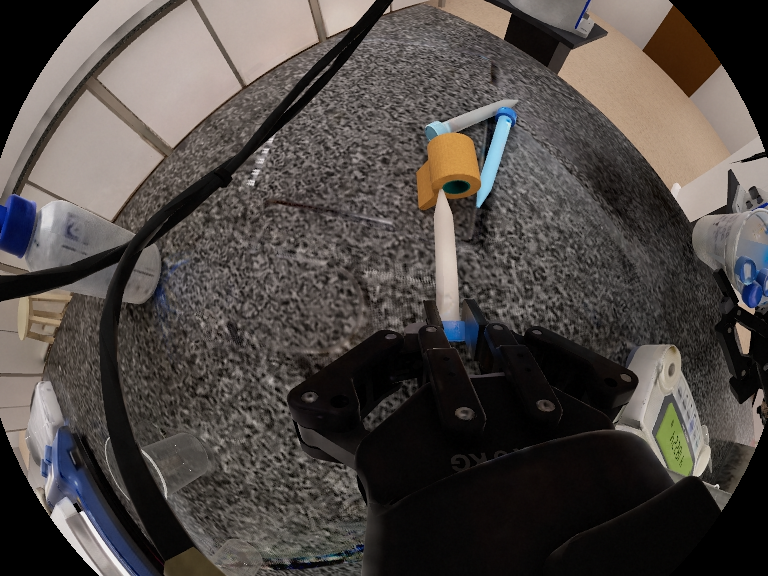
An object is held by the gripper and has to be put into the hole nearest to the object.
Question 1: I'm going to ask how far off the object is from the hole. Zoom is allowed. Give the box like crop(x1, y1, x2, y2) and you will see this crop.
crop(390, 160, 490, 260)
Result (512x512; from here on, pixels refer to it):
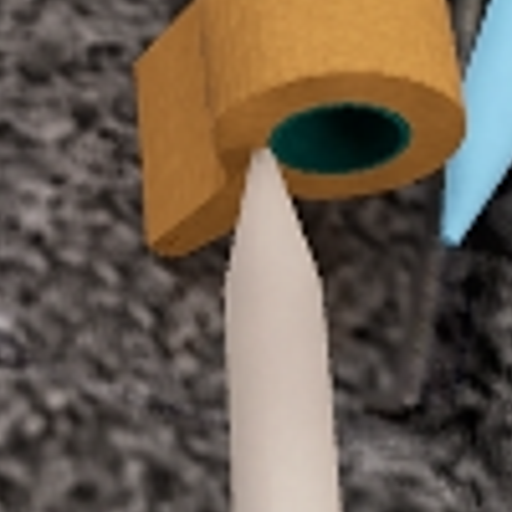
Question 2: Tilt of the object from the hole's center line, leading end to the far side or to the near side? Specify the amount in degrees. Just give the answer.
far side, 5 degrees
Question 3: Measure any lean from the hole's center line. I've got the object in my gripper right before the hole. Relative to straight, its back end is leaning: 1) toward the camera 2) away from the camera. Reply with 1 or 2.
1
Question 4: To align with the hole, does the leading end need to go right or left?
right
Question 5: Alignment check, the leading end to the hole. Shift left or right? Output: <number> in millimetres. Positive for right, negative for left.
11.2
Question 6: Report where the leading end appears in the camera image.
(262, 155)
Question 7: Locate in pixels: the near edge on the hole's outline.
(337, 107)
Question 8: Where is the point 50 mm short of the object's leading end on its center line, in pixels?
(285, 482)
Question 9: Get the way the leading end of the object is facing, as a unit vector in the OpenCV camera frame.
[0.02, -0.97, 0.25]
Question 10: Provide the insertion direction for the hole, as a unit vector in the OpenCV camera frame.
[-0.01, -0.99, 0.16]
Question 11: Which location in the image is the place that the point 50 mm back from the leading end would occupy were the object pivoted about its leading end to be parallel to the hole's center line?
(290, 493)
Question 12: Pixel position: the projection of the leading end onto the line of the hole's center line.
(341, 150)
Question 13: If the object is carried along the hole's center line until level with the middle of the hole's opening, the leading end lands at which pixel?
(261, 144)
